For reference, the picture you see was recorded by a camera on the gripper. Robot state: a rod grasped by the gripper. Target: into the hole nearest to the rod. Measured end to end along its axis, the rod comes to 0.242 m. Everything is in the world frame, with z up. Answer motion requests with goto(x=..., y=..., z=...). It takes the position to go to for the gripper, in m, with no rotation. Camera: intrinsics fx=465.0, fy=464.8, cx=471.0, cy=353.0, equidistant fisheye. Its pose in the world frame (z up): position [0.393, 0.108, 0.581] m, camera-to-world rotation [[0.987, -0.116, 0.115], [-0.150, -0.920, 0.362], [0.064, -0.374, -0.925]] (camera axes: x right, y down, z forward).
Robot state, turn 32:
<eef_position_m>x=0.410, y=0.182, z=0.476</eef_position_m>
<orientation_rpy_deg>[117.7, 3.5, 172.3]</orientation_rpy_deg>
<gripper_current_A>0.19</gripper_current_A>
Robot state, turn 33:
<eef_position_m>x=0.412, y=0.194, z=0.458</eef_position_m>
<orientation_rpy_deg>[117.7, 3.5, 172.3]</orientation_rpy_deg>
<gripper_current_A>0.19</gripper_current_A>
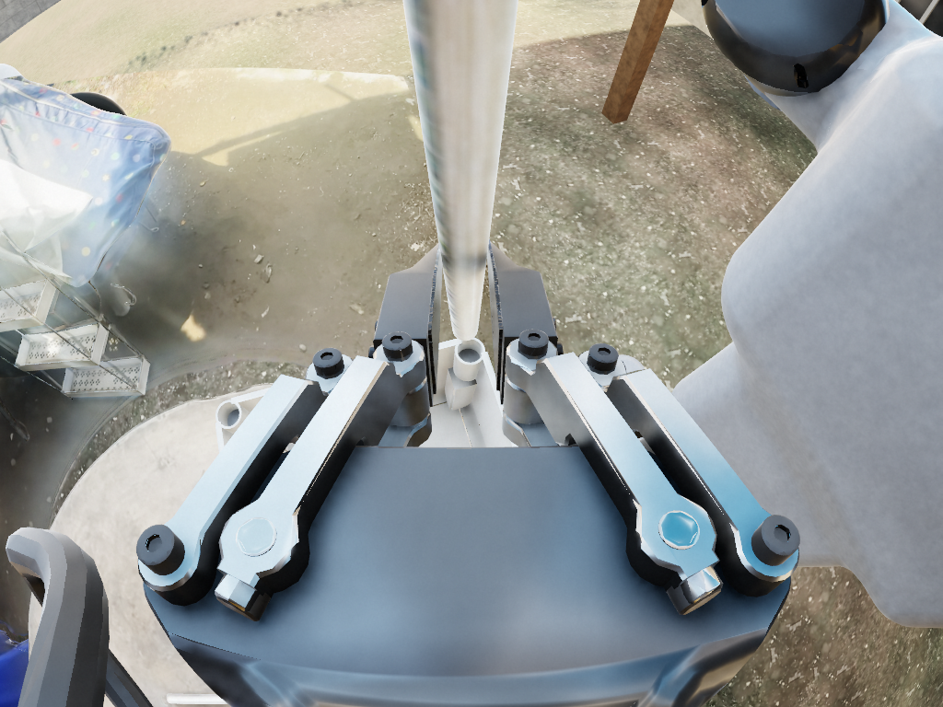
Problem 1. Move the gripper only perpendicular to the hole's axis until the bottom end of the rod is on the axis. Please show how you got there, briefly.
Now at x=0.412, y=0.194, z=0.458
Move by x=0.003, y=-0.005, z=0.000
x: 0.412 + 0.003 = 0.415
y: 0.194 - 0.005 = 0.189
z: 0.458 + 0.000 = 0.458
Final answer: goto(x=0.415, y=0.189, z=0.458)
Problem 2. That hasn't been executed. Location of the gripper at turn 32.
x=0.410, y=0.182, z=0.476
